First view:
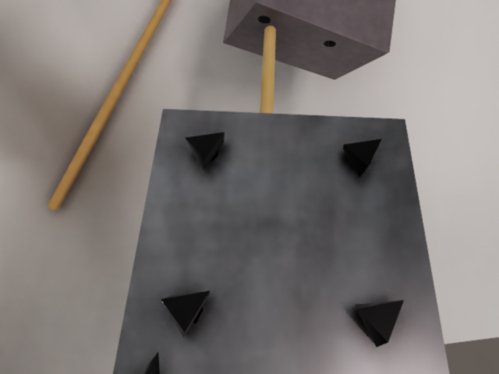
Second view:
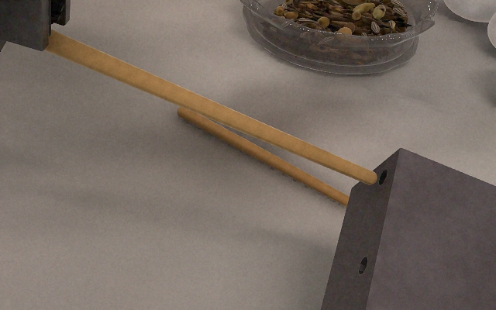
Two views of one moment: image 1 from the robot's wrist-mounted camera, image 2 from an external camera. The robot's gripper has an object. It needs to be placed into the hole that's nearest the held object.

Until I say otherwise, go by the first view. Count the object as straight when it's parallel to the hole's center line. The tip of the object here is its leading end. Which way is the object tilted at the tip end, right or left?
Left
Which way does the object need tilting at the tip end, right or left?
Right
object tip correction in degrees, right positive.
5.5
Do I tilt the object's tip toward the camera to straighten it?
Yes.
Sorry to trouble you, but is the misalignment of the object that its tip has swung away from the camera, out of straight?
Yes
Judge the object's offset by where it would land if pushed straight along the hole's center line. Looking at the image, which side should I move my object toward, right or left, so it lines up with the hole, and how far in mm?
Left, 3.0 mm
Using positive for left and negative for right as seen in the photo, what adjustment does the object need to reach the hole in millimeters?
+3.0 mm
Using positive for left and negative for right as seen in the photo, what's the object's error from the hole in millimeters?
-3.0 mm
